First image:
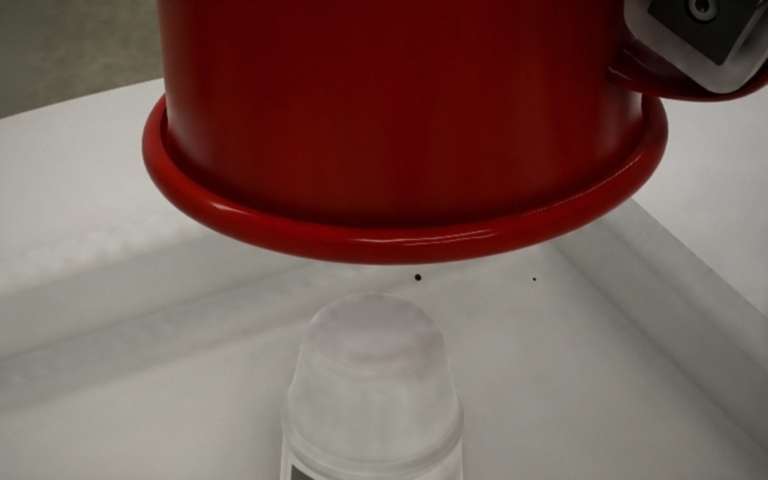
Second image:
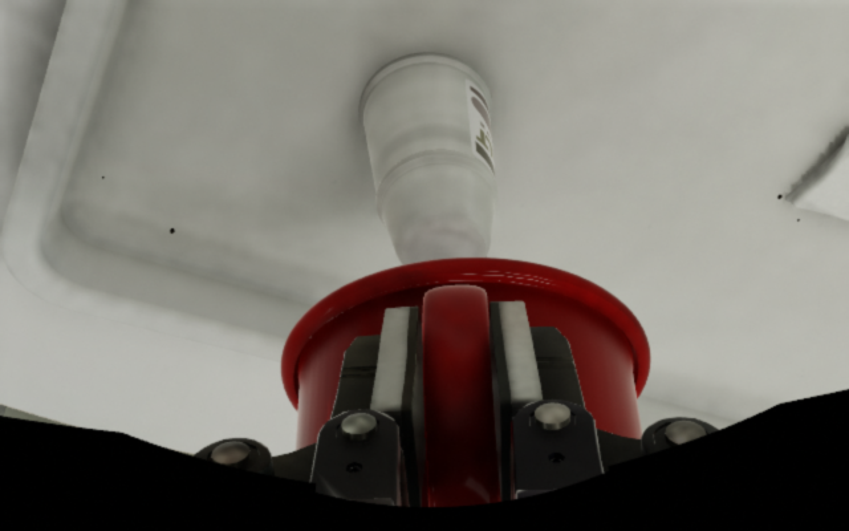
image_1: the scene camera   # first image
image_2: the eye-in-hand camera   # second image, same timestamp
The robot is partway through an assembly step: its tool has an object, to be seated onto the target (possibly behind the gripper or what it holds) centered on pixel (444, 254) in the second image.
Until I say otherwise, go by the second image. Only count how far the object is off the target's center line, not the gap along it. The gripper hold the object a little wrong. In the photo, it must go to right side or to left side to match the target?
Left side

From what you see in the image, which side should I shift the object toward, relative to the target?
The left
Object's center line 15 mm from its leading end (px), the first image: [402, 60]

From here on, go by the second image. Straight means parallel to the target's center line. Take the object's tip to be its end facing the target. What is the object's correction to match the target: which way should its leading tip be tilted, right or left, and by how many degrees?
Left, 4 degrees

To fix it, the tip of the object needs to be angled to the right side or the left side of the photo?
It needs to be angled to the left side.
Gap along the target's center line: 4.67 cm
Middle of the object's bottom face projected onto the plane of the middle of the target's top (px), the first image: [396, 340]
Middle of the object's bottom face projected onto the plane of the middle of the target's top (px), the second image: [448, 239]
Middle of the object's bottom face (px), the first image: [404, 138]
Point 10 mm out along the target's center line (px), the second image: [447, 279]

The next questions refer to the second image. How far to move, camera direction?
5.8 mm away from the camera.

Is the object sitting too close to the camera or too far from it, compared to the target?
Too close

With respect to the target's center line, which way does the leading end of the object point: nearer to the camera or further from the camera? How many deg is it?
6° nearer
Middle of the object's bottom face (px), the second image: [464, 365]
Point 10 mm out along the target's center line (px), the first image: [376, 285]
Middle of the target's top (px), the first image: [374, 325]

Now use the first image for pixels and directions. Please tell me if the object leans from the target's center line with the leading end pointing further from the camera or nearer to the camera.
Nearer

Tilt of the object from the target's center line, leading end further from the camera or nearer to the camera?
Nearer
